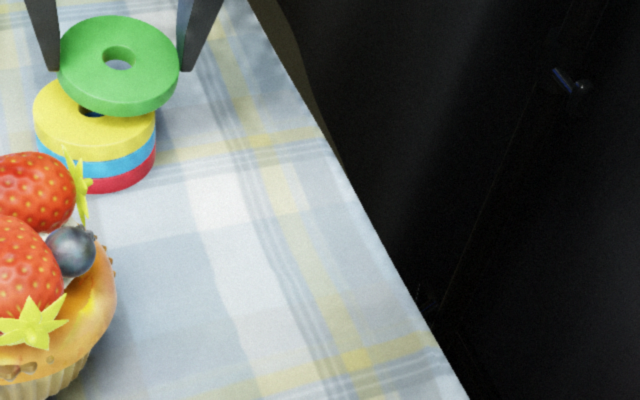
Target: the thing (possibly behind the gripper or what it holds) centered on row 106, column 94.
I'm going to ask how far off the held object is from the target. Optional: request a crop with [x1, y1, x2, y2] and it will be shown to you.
[0, 0, 290, 290]
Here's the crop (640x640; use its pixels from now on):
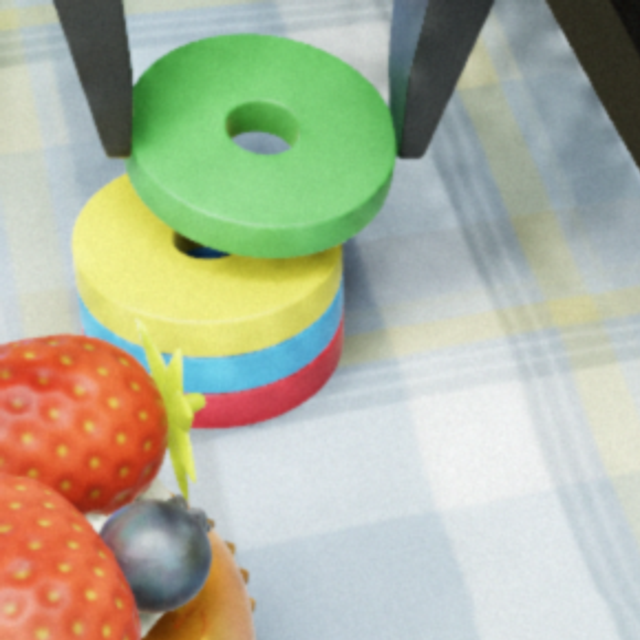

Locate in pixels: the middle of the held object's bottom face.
[259, 159]

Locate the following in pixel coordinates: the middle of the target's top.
[208, 234]

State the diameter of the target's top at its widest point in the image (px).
272

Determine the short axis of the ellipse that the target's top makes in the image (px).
169

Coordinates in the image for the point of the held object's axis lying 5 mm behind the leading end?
[261, 138]

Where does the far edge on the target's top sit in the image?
[205, 152]

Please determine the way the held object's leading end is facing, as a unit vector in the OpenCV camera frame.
[-0.24, 0.59, 0.77]

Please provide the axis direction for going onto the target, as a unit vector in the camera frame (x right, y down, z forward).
[-0.11, 0.71, 0.70]

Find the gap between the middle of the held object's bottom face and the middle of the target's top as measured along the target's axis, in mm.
10.1

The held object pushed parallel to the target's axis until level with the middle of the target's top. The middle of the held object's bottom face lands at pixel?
[261, 207]

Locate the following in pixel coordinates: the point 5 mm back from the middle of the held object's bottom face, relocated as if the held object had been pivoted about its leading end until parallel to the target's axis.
[258, 135]

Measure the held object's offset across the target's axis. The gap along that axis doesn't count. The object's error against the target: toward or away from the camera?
Away

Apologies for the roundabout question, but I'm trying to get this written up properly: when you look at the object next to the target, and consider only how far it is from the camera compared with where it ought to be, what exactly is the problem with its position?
It's too far from the camera

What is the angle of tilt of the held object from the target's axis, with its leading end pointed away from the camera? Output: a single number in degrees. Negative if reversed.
9

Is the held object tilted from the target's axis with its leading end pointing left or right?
Left

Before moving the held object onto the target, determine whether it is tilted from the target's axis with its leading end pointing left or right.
Left
